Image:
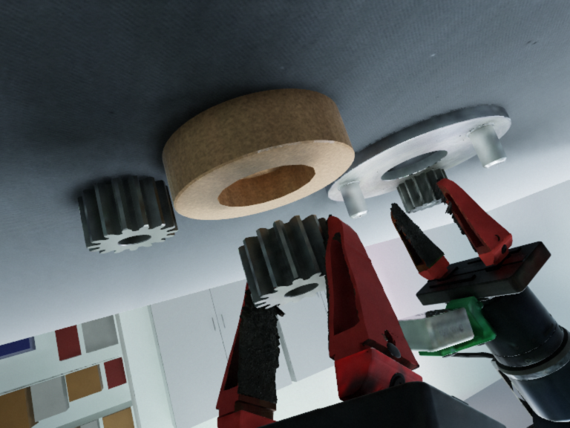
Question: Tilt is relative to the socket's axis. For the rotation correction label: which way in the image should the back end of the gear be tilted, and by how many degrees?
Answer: Left, 2°
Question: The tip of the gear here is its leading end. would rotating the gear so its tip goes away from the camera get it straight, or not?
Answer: no
